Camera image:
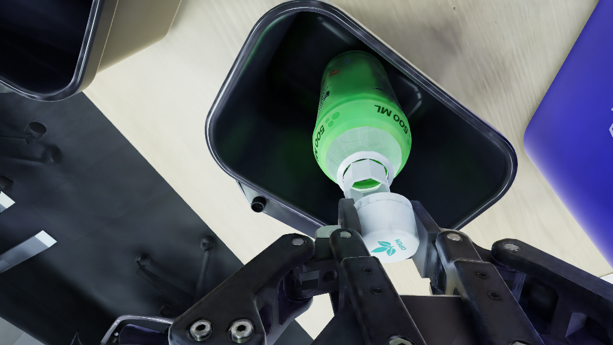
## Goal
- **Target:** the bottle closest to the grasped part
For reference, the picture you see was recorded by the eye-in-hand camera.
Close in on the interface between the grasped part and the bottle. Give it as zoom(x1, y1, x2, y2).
zoom(300, 130, 430, 260)
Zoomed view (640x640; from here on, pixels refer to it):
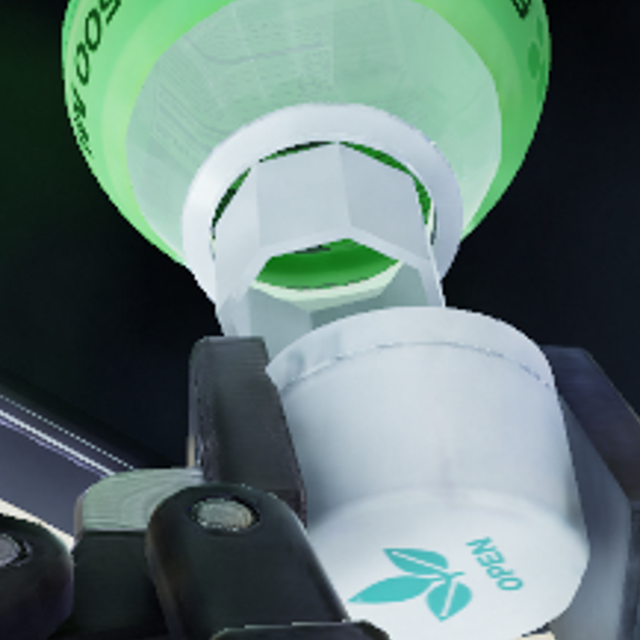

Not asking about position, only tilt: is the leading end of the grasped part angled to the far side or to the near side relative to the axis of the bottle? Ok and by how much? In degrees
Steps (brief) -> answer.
If it were straight, the grasped part would be seen about 39° from end-on
It's seen about 54° from end-on
Its tail end leans 54 - 39 = 15° to the far side, so its leading end points to the near side
Answer: near side, 15°

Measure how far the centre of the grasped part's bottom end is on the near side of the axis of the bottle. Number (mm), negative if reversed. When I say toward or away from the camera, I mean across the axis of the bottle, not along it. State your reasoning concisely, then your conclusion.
Leading end at (398, 398), bottle at (333, 323)
Gap along the axis ≈ 10.3 mm
Pushed straight on, it lands at (388, 336)
Its miss has a component of 20.0 px to the far side
Scale that way ≈ 7.66 px/mm
Offset = 20.0 / 7.66 = 2.6 mm
Answer: -2.6

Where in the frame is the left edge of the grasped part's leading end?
(250, 414)

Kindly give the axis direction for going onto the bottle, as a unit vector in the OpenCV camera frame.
[0.09, -0.53, 0.84]

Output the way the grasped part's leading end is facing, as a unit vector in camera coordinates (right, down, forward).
[0.04, -0.73, 0.68]

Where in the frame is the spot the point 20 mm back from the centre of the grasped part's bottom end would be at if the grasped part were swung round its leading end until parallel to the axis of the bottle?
(422, 538)

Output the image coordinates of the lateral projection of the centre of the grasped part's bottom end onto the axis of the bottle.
(340, 384)
